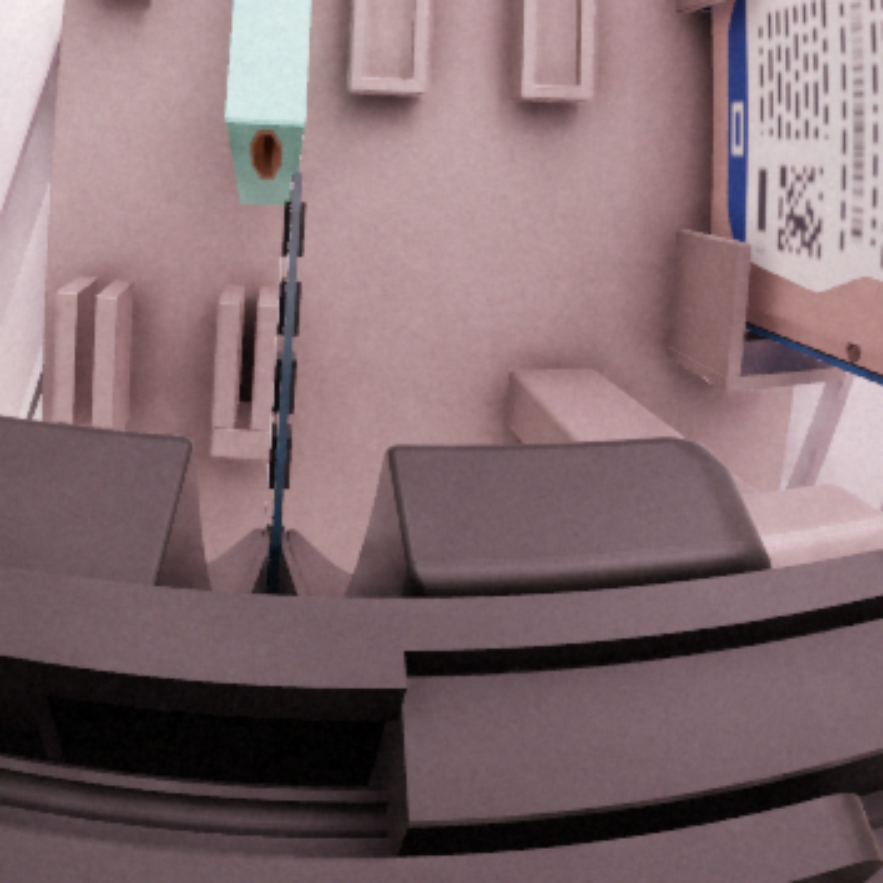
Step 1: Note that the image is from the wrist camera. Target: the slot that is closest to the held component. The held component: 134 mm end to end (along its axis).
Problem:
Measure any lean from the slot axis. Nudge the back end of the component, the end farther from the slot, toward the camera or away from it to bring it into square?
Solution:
Toward the camera
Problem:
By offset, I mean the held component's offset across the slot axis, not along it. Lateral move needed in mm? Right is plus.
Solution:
-5.3 mm
